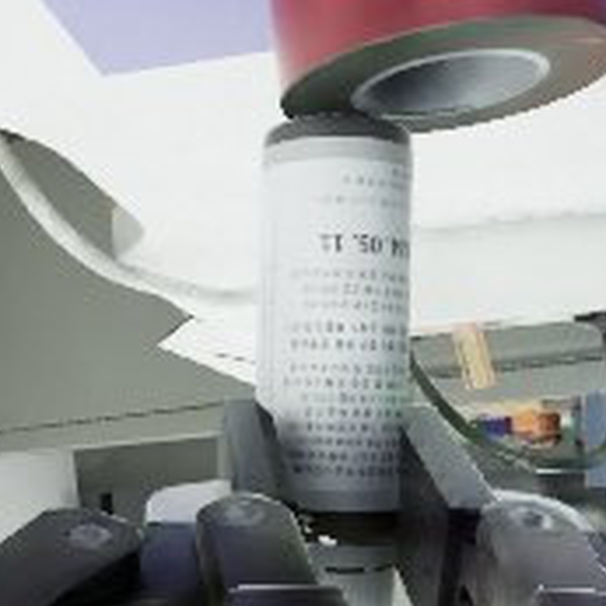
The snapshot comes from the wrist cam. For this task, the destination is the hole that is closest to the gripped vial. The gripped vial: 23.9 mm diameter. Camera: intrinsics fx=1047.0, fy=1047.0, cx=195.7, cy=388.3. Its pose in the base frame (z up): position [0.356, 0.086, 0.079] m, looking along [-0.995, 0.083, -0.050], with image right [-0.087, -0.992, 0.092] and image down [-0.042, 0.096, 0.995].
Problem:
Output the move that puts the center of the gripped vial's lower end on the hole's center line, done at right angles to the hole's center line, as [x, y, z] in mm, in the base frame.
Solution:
[3.5, -17.4, 0.0]

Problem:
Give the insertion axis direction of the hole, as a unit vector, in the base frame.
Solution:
[0.00, 0.00, -1.00]

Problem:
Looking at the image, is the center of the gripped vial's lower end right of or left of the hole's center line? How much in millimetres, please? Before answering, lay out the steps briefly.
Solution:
Leading end at (337, 131), hole at (448, 87)
Gap along the axis ≈ 4.0 mm
Pushed straight in, it lands at (335, 107)
Its miss has a component of 115.4 px left
Scale that way ≈ 6.53 px/mm
Offset = 115.4 / 6.53 = 17.7 mm
Answer: 17.7 mm left

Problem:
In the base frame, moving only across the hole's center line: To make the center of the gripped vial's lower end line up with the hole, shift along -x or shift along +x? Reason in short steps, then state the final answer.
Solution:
Move right ≈ 17.7 mm, along [0.13, -0.99, 0.00]
Move farther from the camera ≈ -1.2 mm, along [-0.99, -0.13, 0.00]
x: 17.7 × 0.13 + -1.2 × -0.99 = 3.5 mm
Answer: +x

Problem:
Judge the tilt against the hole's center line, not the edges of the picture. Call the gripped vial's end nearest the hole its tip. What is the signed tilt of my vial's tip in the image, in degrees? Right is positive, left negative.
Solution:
7°

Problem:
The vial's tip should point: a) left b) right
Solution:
a

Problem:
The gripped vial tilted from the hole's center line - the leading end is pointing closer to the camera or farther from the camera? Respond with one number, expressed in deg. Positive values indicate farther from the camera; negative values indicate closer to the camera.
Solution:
0
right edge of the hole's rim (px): (539, 72)
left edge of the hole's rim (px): (361, 100)
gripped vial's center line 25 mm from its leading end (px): (333, 288)
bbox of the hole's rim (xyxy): [361, 54, 540, 115]
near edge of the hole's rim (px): (450, 57)
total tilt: 7 deg
